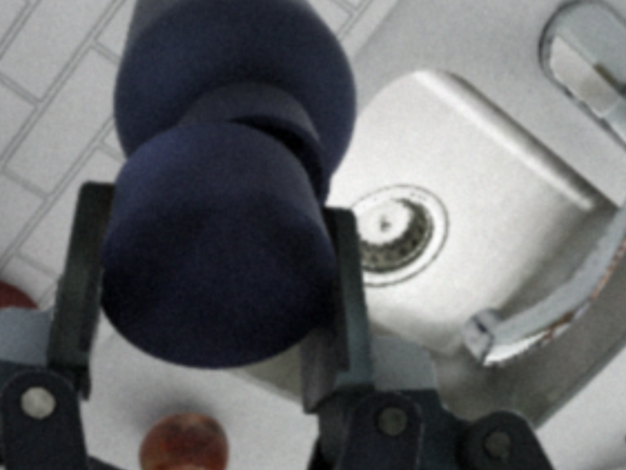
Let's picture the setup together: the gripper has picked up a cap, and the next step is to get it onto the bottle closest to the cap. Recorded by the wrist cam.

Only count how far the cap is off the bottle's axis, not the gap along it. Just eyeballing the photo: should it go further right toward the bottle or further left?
It should go further right.

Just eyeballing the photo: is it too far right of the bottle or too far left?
It's too far left.

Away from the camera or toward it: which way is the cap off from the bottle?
toward

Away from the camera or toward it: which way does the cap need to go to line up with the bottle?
away

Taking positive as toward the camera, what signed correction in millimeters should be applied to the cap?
-3.8 mm
